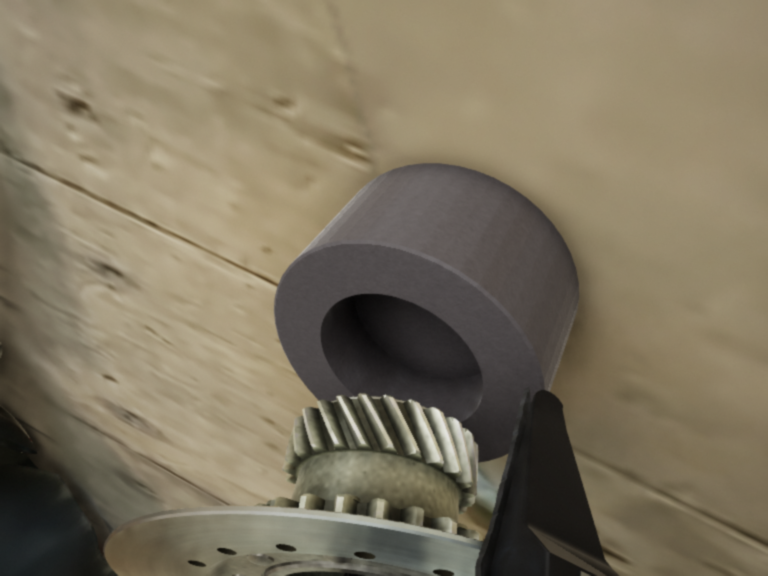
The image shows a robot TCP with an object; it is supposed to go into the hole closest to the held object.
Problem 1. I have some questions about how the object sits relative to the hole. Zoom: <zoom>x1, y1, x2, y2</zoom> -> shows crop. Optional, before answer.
<zoom>230, 186, 620, 576</zoom>
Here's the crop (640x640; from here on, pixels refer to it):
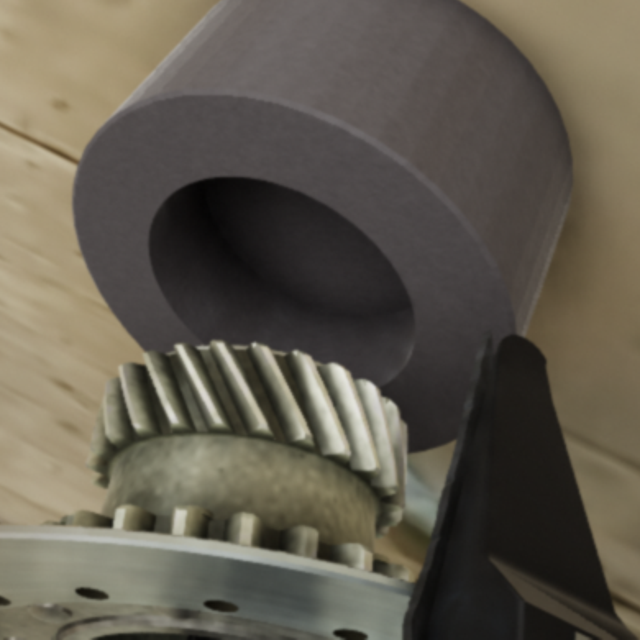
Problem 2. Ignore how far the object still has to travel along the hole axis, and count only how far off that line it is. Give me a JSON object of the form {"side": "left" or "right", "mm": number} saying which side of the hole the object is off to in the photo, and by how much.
{"side": "right", "mm": 6.6}
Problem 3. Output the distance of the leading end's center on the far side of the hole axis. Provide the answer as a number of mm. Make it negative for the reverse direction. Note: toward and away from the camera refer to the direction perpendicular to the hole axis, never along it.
3.9
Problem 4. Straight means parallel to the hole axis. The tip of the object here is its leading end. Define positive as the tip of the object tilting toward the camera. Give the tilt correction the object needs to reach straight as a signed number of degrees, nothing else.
-4.6
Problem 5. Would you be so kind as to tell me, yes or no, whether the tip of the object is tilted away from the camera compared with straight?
No
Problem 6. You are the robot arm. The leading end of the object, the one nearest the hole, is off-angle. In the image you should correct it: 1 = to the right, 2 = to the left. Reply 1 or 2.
1
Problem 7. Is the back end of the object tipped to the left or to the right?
right
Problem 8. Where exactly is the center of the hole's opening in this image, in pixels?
[275, 293]
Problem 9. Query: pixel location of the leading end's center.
[255, 410]
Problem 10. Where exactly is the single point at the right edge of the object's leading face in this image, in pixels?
[394, 445]
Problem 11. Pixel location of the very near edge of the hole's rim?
[325, 204]
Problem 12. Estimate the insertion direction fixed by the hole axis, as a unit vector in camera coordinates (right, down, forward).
[0.42, -0.58, 0.70]
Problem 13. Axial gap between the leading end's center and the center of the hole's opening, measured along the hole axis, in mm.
19.0 mm
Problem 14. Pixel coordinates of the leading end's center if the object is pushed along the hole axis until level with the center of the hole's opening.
[302, 326]
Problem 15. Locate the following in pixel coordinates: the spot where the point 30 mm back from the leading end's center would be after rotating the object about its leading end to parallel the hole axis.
[163, 574]
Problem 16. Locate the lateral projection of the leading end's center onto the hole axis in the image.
[226, 375]
